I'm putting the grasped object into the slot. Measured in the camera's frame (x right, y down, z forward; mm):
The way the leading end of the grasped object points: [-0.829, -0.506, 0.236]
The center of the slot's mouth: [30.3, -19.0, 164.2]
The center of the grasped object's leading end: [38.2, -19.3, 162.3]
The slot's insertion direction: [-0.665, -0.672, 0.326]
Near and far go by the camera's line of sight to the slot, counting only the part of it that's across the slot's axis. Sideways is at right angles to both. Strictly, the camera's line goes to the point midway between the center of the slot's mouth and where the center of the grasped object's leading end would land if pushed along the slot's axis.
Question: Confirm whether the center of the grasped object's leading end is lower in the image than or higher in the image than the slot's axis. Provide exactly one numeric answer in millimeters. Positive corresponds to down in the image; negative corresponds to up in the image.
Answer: -5.7
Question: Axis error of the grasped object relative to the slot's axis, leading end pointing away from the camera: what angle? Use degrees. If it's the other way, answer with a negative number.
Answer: -8
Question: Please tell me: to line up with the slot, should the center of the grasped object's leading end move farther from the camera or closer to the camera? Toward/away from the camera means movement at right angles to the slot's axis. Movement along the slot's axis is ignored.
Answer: Closer
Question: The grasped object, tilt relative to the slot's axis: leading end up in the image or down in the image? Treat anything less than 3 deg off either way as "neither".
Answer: Down
